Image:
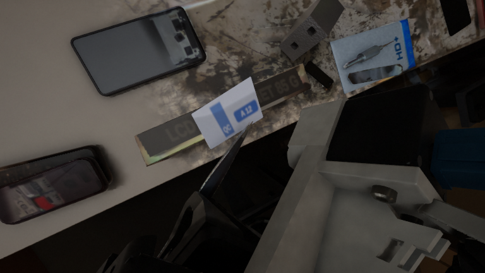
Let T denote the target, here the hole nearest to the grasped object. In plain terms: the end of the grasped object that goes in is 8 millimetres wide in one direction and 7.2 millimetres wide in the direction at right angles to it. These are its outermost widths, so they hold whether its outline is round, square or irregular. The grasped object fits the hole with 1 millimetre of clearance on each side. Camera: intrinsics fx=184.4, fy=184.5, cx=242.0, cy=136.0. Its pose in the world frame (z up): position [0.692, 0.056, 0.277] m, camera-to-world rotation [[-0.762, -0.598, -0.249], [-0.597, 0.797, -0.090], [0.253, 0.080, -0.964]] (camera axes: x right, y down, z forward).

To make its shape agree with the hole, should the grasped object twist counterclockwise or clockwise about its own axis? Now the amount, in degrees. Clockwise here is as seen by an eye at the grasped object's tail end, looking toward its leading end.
Hard to tell from this view: probably between 9.0 deg clockwise and 27.0 deg counterclockwise. I'd look again from closer, or from another side.
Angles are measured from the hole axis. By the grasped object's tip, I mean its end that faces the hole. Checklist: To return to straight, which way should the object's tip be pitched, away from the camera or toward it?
The tip should be pitched 3.7° away from the camera.
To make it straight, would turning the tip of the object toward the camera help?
No
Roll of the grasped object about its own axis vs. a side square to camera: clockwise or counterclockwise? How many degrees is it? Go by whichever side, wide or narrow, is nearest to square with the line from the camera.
Hard to tell from this view: probably between 36.0 deg clockwise and 0.0 deg. A closer look or another angle would help.
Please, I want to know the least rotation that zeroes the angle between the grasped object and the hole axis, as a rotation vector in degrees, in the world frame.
[3, 0, -2]
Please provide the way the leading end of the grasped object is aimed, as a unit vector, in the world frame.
[0.04, -0.99, -0.16]
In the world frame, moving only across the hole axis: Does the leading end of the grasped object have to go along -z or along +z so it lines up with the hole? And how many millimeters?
-z, 5.7 mm
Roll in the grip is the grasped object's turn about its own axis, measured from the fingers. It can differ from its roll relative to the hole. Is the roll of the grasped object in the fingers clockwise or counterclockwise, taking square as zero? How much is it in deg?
Hard to tell from this view: somewhere between 23.0 deg clockwise and 13.0 deg counterclockwise. A closer look or another angle would help.
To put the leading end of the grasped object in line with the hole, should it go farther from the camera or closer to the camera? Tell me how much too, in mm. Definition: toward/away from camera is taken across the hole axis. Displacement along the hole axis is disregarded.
farther, 6.2 mm
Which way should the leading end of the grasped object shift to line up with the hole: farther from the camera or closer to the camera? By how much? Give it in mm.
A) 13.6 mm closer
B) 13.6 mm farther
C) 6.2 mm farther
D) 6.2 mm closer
C
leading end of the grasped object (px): (251,121)
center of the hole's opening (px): (311,31)
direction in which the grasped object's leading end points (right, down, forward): [0.52, -0.82, 0.24]
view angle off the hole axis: 38.3 deg
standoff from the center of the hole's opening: 140.5 mm
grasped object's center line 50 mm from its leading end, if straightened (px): (220,167)
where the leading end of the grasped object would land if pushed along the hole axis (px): (313,27)
